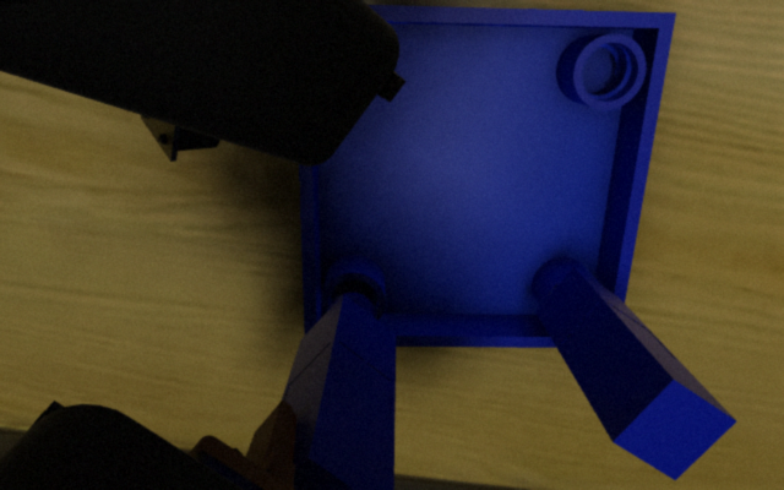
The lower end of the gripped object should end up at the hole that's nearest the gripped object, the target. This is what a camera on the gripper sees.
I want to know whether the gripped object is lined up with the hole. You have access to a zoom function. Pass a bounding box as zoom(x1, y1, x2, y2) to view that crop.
zoom(220, 210, 440, 430)
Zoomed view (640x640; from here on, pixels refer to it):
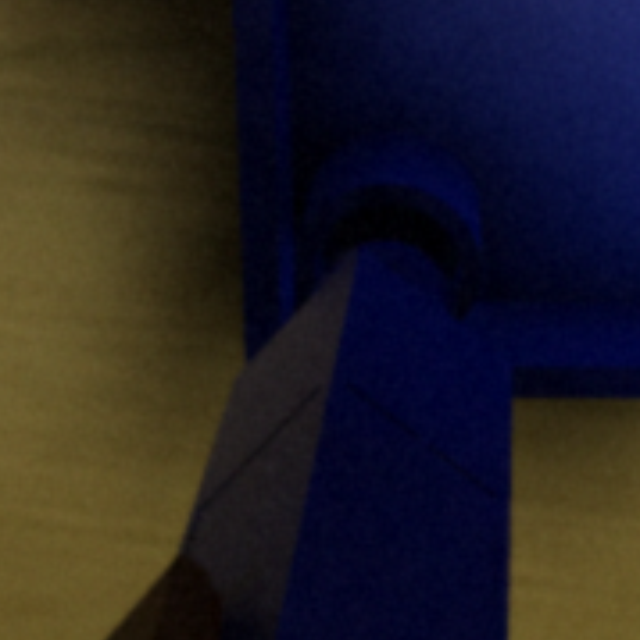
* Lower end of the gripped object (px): (386, 294)
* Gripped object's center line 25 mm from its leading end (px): (373, 371)
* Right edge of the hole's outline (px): (460, 275)
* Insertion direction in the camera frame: [-0.03, -0.34, 0.94]
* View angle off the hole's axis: 26 degrees
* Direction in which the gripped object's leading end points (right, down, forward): [0.01, -0.35, 0.94]
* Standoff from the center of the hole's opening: 10 mm
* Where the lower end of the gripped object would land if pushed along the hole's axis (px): (388, 268)
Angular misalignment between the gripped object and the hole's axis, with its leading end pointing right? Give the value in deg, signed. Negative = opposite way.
2
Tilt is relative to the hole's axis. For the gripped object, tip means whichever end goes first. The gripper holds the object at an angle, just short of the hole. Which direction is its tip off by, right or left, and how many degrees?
Right, 2 degrees
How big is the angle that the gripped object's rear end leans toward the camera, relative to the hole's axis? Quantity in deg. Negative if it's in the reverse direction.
-1
